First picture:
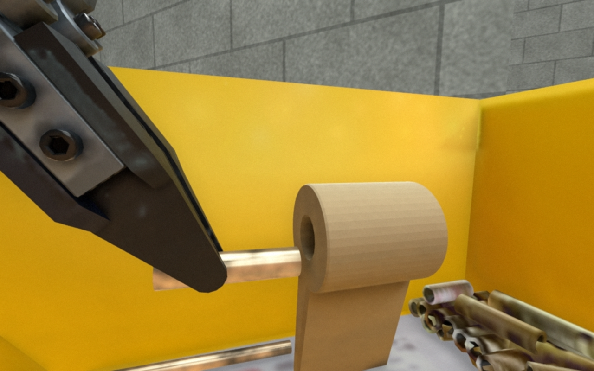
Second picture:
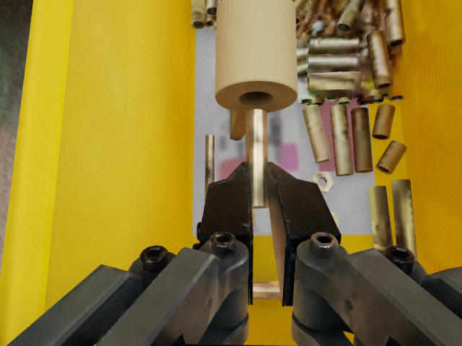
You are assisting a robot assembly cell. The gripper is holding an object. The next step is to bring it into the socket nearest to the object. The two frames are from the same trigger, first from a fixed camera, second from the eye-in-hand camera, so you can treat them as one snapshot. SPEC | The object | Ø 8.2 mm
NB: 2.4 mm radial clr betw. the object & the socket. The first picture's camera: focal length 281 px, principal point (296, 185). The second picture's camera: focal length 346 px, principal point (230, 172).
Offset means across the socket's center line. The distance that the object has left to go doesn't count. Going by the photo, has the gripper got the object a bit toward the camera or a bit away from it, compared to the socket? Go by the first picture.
A bit away from the camera, 2 mm.
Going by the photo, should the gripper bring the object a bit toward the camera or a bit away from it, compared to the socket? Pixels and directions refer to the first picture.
A bit toward the camera, 2 mm.
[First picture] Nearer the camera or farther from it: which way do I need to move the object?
Nearer the camera.
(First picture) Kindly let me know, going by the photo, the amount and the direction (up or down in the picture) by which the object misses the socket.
Down, 7 mm
